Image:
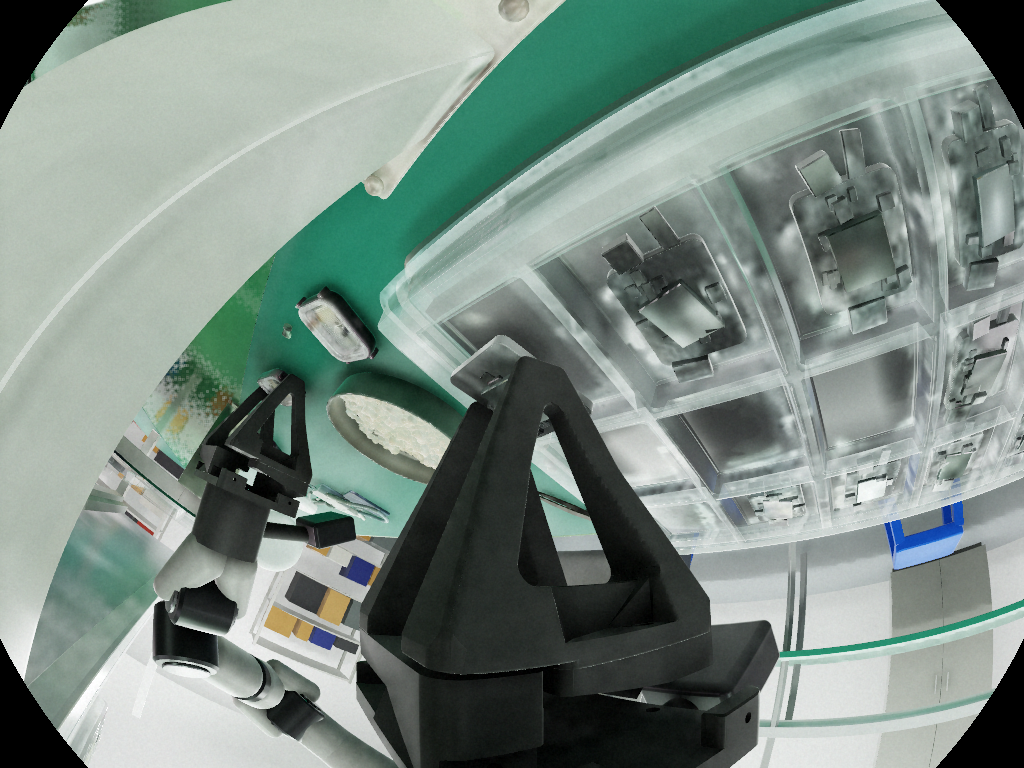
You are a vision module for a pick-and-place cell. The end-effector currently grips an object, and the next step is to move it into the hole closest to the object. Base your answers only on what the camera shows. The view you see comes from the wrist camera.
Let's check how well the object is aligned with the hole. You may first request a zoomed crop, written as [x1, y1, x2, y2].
[410, 150, 750, 490]
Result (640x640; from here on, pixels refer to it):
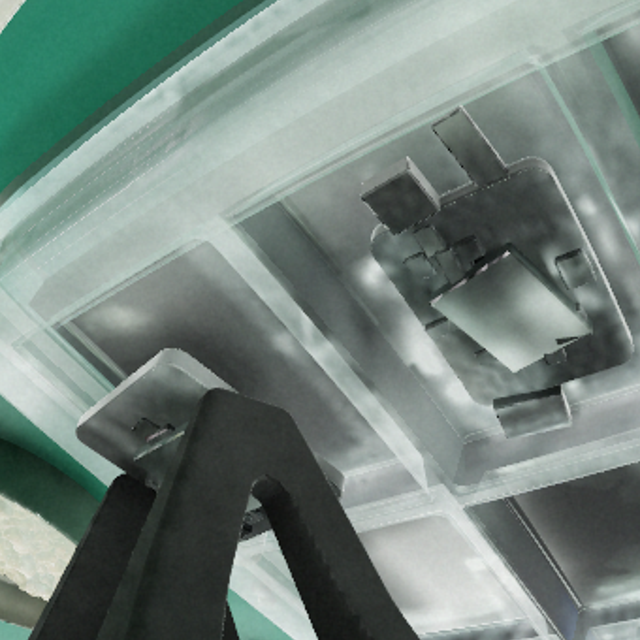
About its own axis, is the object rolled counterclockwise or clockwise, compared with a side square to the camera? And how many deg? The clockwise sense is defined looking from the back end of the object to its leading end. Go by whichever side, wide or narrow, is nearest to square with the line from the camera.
clockwise, 28.3 degrees
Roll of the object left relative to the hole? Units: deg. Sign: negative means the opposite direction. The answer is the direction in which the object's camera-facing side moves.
+10.2
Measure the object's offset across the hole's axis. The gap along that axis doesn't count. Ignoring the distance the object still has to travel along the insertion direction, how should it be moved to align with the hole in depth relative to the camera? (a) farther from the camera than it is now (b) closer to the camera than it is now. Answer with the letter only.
a
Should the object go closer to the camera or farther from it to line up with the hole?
Farther
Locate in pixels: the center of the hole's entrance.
(225, 421)
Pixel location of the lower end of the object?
(210, 449)
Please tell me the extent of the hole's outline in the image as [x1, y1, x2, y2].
[20, 233, 426, 541]
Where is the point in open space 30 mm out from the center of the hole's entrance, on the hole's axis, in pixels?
(174, 566)
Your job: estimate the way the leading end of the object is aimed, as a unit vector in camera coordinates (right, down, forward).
[0.26, -0.75, 0.60]
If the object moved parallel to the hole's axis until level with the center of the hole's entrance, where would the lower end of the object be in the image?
(224, 411)
